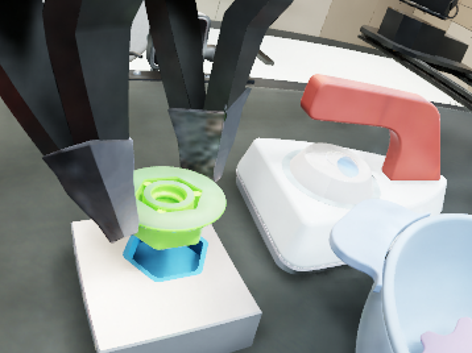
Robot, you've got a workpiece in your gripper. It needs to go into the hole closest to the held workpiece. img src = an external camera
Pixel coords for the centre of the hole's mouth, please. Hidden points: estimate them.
(166, 248)

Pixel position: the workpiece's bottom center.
(166, 225)

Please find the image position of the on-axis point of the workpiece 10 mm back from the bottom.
(168, 198)

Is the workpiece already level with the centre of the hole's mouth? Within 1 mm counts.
no

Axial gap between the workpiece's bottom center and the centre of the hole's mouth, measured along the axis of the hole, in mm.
12.8 mm

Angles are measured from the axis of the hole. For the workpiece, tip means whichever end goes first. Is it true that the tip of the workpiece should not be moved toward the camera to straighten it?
Yes

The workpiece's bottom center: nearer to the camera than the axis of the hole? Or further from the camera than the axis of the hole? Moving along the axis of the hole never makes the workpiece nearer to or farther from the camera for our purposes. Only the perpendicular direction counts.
nearer

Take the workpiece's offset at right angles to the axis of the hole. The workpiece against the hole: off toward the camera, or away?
toward the camera
